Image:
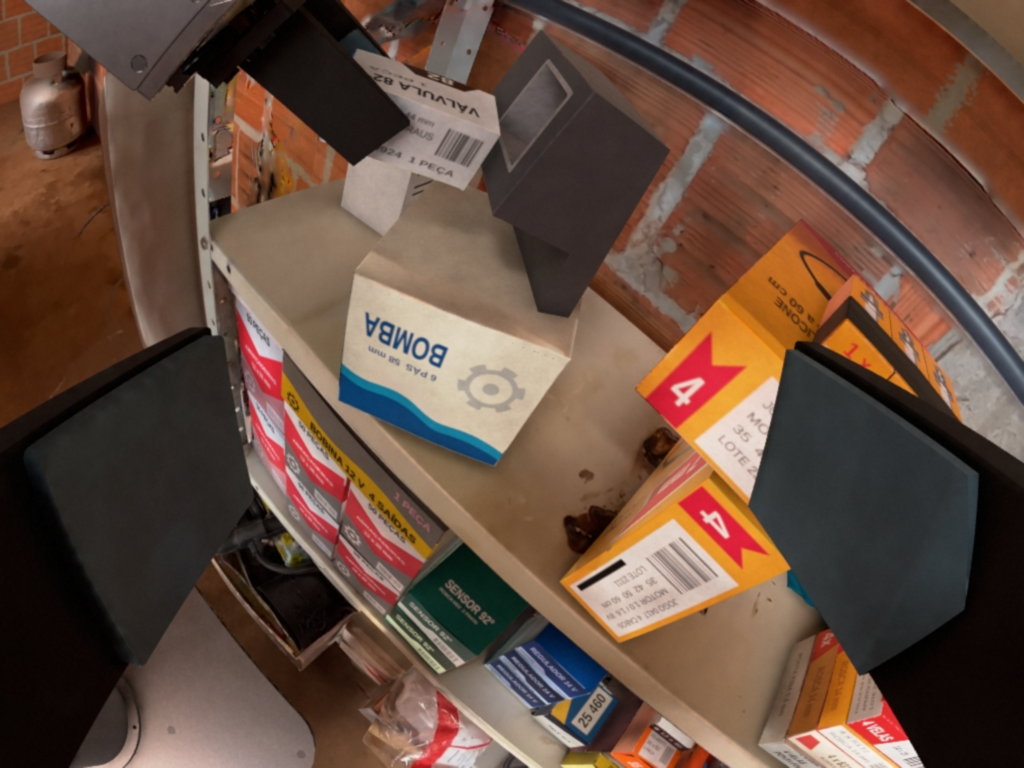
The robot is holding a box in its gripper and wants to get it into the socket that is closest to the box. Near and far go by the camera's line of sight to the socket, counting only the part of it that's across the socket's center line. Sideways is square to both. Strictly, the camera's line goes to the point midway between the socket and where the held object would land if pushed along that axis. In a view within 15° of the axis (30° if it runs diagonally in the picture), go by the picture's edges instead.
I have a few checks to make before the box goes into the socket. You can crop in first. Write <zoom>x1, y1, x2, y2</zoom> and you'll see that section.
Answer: <zoom>360, 20, 610, 270</zoom>
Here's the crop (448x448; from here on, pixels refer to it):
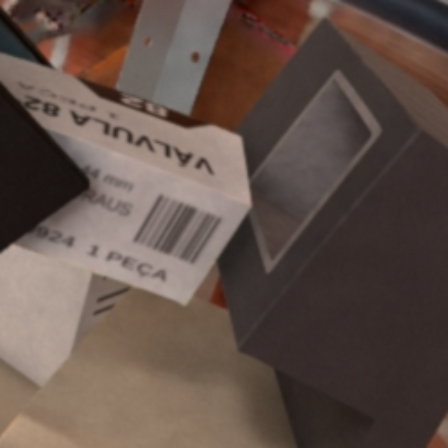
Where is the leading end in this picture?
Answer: (214, 219)
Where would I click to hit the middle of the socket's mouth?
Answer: (304, 164)
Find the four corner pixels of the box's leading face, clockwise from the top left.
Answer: (243, 136), (254, 208), (186, 307), (182, 228)
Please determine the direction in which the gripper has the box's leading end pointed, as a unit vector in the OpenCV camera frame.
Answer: [0.85, 0.18, 0.50]
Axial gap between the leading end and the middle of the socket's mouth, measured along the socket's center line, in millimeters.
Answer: 6.5 mm
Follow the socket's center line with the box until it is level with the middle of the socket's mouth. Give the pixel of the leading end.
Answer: (235, 229)
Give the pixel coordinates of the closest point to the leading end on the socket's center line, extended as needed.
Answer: (283, 151)
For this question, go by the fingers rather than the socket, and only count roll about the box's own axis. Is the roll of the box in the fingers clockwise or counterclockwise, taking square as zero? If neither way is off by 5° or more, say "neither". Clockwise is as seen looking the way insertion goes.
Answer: clockwise
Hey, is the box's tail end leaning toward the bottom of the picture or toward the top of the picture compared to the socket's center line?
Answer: down
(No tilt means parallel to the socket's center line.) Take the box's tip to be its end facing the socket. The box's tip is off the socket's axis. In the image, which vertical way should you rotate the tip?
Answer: Down
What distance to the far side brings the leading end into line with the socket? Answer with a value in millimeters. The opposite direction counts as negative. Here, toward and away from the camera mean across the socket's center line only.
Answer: -16.7
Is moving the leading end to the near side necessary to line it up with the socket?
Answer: yes
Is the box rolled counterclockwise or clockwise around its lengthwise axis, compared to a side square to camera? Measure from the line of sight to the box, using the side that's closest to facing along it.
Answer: clockwise
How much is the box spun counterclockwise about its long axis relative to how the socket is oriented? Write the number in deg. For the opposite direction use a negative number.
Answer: -7
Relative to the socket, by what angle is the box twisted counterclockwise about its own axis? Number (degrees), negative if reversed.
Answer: -7
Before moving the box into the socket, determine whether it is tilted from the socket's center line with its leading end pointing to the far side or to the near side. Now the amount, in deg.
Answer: 1° to the near side
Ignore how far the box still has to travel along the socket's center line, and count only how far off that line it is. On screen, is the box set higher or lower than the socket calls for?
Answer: lower
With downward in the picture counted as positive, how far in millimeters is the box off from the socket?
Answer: +23.5 mm
